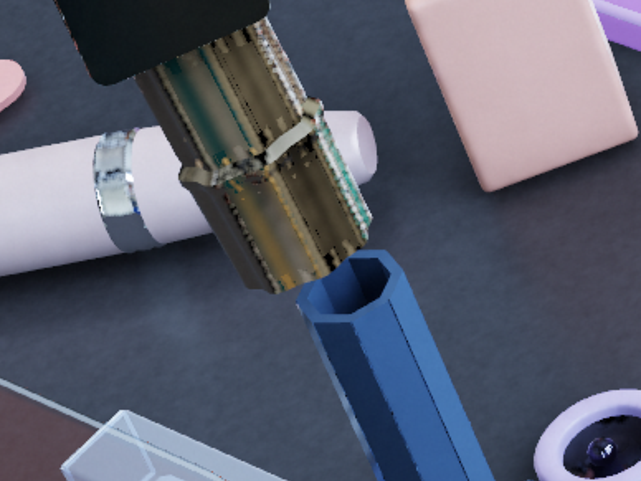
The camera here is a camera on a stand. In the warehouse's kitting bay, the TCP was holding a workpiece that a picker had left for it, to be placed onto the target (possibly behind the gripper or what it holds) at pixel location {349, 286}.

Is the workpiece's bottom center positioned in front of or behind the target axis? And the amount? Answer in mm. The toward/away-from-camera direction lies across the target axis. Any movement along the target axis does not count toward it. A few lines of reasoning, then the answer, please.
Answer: Bottom at (308, 251), target at (349, 286)
Gap along the axis ≈ 9.7 mm
Pushed straight on, it lands at (336, 311)
Its miss has a component of 17.9 px toward the viewer
Scale that way ≈ 5.1 px/mm
Offset = 17.9 / 5.1 = 3.5 mm
Answer: 3.5 mm in front
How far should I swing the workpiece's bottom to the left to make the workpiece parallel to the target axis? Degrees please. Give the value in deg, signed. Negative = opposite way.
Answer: 3
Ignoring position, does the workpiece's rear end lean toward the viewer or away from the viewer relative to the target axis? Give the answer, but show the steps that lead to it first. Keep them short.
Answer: If it were straight, the workpiece would be seen about 54° from end-on
It's seen about 66° from end-on
Its rear end leans 66 - 54 = 12° away from the viewer, so its bottom points toward the viewer
Answer: away
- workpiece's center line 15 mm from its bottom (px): (252, 146)
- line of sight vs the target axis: 53 deg
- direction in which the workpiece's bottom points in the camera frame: [0.41, 0.80, 0.43]
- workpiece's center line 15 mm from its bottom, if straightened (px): (265, 155)
